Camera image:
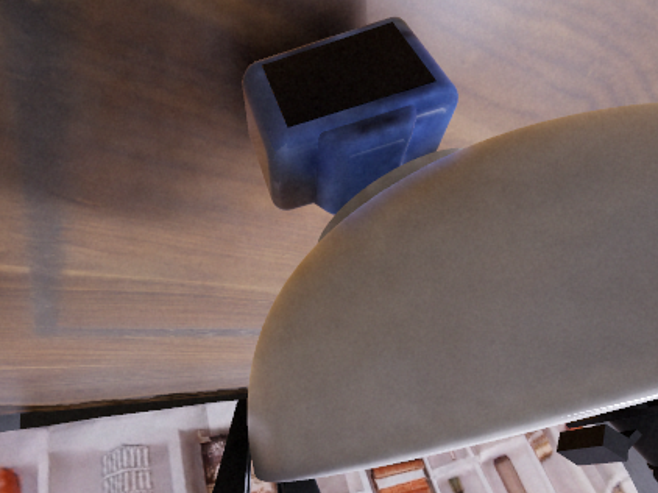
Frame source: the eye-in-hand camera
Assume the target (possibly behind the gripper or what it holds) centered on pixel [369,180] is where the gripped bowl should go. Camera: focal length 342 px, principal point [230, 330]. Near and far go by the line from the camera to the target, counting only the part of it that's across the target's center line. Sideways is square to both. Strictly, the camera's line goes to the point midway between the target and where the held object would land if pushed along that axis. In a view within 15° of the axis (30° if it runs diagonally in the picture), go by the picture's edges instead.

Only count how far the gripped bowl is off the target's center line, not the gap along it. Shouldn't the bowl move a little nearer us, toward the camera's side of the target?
Yes
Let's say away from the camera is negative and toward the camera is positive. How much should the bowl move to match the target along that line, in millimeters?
+5.0 mm
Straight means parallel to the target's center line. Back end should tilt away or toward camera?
toward
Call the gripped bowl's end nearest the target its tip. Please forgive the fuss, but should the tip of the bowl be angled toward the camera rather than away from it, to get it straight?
No
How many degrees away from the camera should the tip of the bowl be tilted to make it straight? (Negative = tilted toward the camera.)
7°
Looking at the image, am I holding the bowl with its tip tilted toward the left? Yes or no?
Yes
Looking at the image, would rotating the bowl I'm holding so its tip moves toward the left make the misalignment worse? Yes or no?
Yes
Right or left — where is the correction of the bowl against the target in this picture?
Left
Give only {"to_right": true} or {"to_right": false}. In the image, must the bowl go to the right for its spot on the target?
{"to_right": false}
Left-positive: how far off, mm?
-0.8 mm
